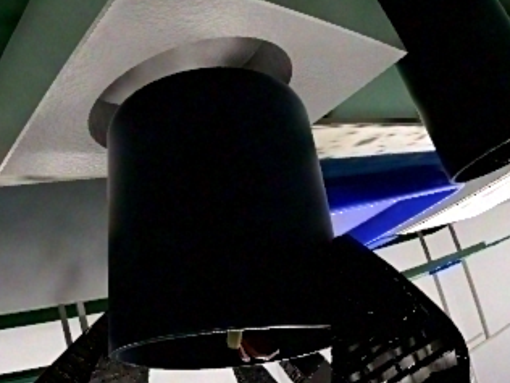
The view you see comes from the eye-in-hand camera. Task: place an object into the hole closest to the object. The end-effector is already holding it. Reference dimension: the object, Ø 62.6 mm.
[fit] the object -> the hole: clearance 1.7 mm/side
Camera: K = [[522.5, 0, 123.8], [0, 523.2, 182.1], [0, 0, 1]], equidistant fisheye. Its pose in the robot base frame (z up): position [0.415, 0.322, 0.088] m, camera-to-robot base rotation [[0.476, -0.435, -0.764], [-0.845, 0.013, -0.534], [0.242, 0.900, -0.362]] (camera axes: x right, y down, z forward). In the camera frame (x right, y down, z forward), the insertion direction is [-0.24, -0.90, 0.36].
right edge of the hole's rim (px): x=292, y=69
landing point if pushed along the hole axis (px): x=200, y=109

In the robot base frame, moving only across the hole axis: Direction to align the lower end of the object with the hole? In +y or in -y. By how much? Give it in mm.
4.9 mm +y

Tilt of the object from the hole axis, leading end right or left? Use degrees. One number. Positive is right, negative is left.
10.4

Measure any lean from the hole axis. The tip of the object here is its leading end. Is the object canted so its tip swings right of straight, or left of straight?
Right

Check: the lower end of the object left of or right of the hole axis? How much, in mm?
1.8 mm right

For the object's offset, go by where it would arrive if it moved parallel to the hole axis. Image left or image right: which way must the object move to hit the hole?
Image left

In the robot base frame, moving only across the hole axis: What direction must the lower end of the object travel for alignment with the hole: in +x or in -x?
+x
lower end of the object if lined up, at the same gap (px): x=200, y=124
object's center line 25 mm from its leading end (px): x=216, y=201
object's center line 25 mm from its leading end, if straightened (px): x=233, y=202
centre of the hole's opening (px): x=192, y=104

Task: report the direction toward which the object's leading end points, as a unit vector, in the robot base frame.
[0.01, -0.25, -0.97]
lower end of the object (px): x=207, y=129

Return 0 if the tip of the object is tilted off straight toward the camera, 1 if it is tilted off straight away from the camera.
1
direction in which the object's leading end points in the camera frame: [-0.02, -0.88, 0.47]
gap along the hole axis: 7.3 mm

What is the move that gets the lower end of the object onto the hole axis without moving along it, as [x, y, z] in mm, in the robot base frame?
[2.3, 4.9, 0.0]

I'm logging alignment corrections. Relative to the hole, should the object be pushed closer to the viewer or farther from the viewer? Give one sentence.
It should be pushed closer to the viewer.
